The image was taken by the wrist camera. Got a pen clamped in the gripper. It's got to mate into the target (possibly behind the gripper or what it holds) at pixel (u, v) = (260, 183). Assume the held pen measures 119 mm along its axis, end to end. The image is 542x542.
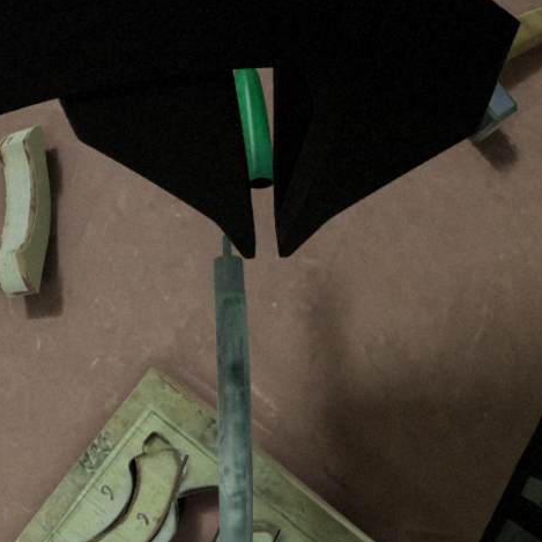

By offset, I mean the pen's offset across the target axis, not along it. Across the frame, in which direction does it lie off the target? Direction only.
left
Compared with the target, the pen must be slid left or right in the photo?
Right
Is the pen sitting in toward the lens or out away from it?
in
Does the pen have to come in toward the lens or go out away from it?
out
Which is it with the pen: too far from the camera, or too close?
Too close to the camera, 17.6 mm.
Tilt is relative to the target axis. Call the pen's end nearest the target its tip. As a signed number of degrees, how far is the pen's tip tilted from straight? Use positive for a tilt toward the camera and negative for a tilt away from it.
-10.6°
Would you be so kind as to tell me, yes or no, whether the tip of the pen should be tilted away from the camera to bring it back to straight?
No
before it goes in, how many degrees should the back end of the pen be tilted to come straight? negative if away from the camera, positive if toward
-10.6°
